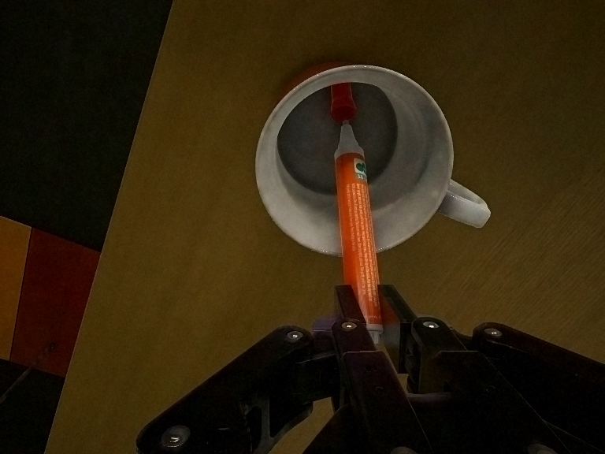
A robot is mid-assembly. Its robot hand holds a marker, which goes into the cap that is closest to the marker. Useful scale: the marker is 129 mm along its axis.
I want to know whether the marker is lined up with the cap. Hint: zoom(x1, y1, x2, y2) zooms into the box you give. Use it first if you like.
zoom(290, 80, 390, 180)
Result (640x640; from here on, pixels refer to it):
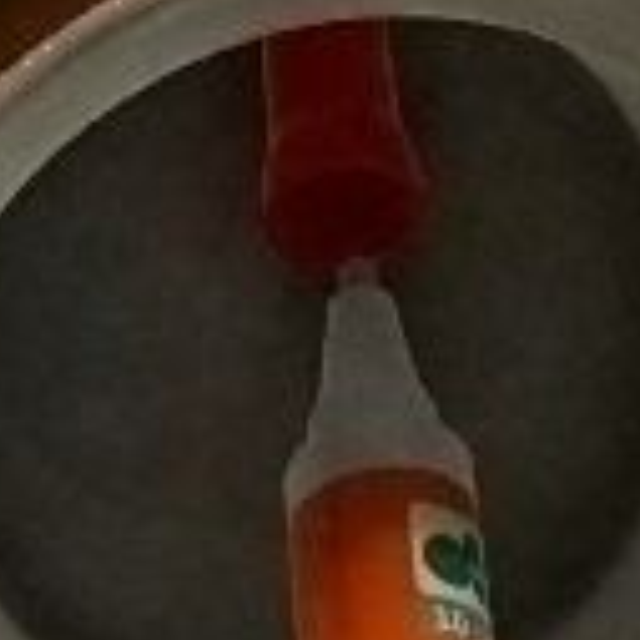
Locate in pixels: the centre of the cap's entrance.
(343, 217)
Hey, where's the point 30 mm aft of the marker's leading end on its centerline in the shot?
(382, 522)
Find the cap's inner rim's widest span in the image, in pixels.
137 px
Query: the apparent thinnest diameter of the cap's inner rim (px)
92 px
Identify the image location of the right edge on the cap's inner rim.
(412, 206)
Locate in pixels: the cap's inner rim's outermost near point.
(338, 169)
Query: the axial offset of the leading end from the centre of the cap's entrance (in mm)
4.4 mm
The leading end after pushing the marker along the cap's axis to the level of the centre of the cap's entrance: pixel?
(352, 229)
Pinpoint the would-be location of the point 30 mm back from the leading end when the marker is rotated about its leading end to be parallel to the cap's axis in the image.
(385, 535)
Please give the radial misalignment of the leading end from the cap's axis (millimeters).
2.0 mm
